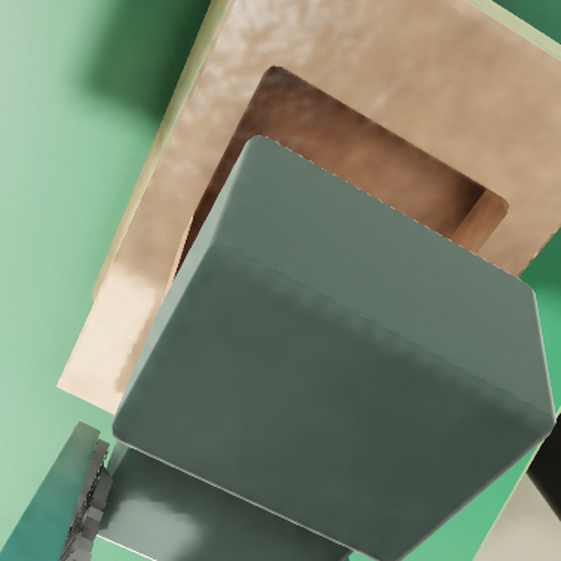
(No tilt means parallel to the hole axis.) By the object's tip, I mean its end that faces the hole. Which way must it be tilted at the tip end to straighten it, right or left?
left
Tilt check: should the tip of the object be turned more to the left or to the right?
left
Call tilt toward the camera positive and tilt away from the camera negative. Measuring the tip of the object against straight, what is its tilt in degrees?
+7°
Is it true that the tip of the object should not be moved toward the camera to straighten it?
Yes
